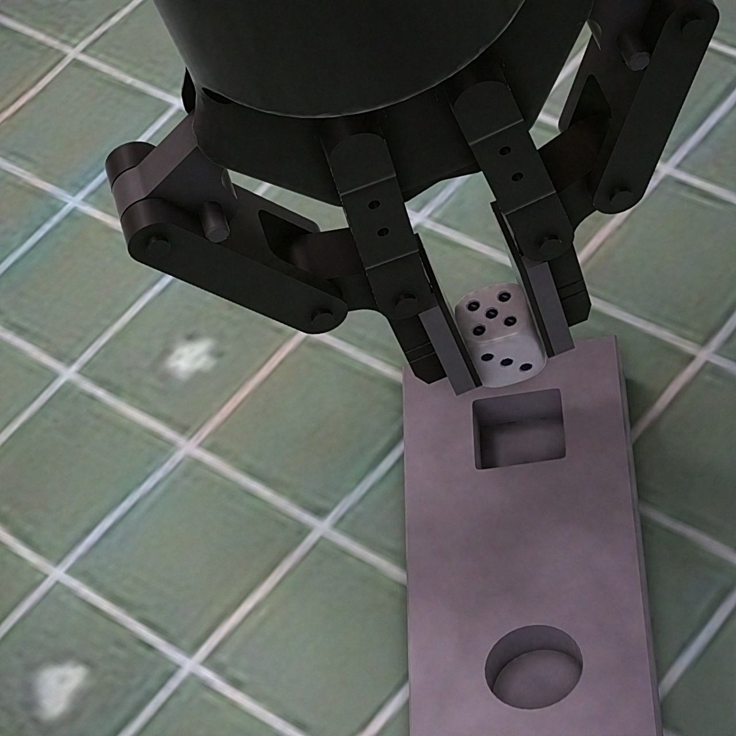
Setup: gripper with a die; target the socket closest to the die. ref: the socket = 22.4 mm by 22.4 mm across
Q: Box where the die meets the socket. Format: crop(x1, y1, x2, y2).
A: crop(370, 300, 630, 560)
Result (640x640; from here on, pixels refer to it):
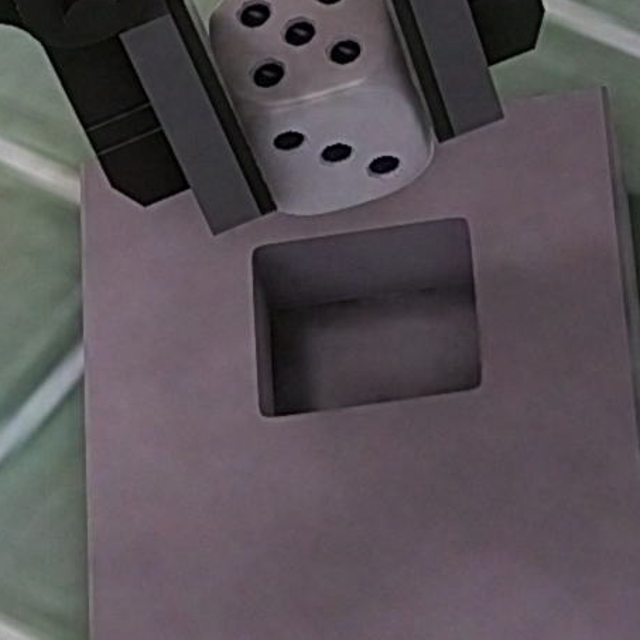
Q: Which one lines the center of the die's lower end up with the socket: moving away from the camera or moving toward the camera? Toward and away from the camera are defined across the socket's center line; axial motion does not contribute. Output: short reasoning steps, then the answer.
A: Lower end at (343, 140), socket at (365, 316)
Gap along the axis ≈ 22.3 mm
Pushed straight in, it lands at (379, 283)
Its miss has a component of 28.4 px away from the camera
Scale that way ≈ 7.68 px/mm
Offset = 28.4 / 7.68 = 3.7 mm
=> Toward
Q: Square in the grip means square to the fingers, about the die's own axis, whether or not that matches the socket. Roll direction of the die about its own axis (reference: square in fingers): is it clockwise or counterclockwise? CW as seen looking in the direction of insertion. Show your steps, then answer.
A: Across its lower end, its midline runs from (257, 165) to (429, 114)
Square in the fingers, that would run from (260, 173) to (426, 106)
So it's rolled about 7° clockwise
=> Clockwise
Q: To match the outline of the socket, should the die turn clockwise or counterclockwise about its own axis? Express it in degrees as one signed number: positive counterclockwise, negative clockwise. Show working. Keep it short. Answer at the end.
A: Across its lower end, its midline runs from (257, 165) to (429, 114)
Matched to the socket, that would run from (256, 157) to (430, 122)
So it's rolled about 7° counterclockwise
=> -7
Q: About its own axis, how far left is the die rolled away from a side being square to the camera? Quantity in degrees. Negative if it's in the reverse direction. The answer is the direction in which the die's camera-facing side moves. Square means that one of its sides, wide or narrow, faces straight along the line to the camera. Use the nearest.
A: 7
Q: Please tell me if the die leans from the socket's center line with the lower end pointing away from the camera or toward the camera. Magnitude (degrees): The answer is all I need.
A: Away, 2 deg
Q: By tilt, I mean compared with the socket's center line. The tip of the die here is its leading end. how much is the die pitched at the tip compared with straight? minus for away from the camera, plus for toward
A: -2°
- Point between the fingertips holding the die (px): (315, 66)
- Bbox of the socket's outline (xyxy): [250, 215, 483, 419]
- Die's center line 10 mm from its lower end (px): (318, 78)
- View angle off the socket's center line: 40 deg
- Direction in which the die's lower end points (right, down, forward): [0.29, 0.58, 0.76]
